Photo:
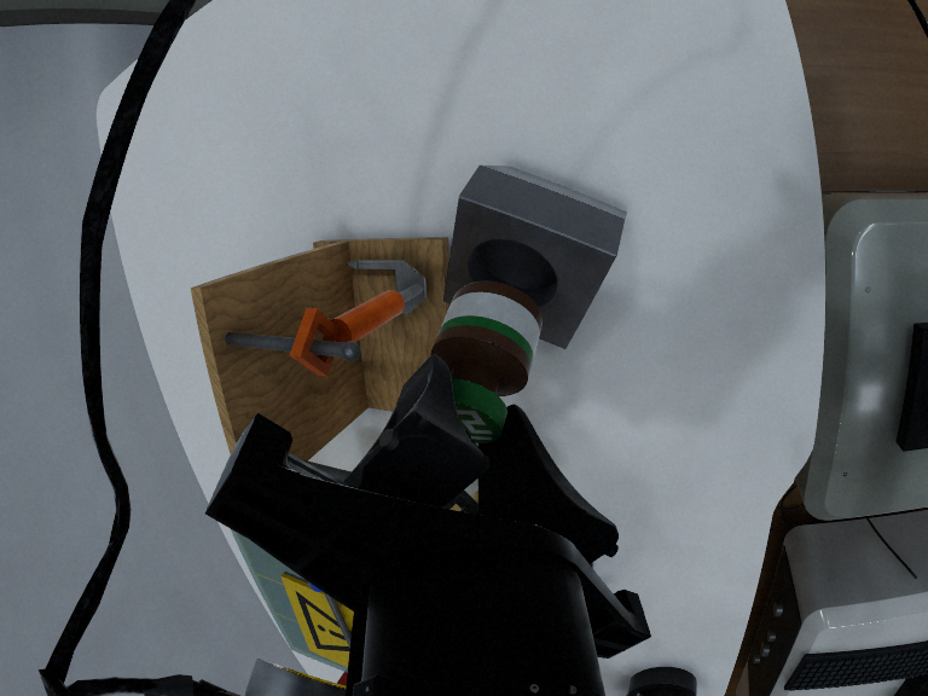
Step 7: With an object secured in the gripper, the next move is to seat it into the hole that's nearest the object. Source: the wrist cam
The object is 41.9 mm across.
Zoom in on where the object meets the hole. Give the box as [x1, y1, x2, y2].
[420, 190, 700, 470]
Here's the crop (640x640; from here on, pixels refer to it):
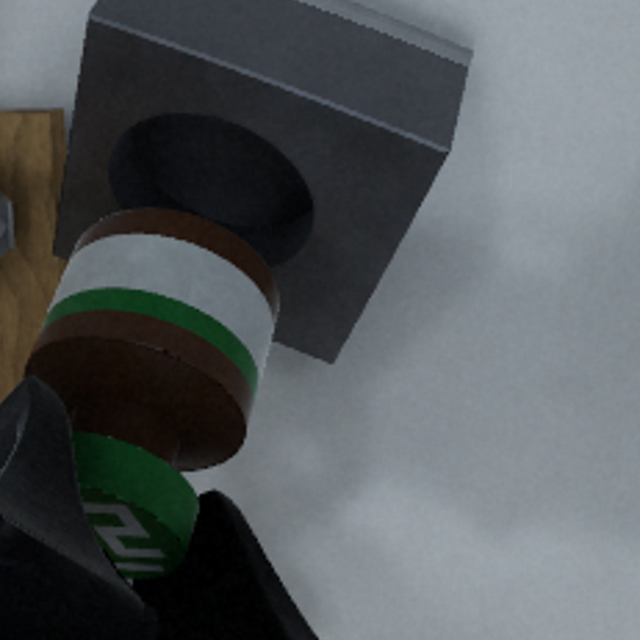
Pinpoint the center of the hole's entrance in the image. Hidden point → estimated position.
(209, 197)
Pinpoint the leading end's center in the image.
(177, 278)
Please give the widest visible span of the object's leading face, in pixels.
209 px
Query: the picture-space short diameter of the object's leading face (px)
129 px
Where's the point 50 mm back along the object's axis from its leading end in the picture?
(104, 493)
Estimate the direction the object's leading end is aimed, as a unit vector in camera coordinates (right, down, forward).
[0.29, -0.79, 0.55]
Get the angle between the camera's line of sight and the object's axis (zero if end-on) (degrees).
52°
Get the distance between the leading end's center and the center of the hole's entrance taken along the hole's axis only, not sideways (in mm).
19.8 mm
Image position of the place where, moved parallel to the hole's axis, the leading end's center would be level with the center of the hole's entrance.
(207, 210)
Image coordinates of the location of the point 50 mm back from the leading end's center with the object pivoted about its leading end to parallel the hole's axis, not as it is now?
(83, 487)
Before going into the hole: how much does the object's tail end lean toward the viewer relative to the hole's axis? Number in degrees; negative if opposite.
1
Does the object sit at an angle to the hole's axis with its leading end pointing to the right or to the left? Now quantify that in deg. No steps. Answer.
left, 4°
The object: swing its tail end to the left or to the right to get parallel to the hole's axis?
left
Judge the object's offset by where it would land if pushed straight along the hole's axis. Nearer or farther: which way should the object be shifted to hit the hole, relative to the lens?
Nearer
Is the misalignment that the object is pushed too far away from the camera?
Yes
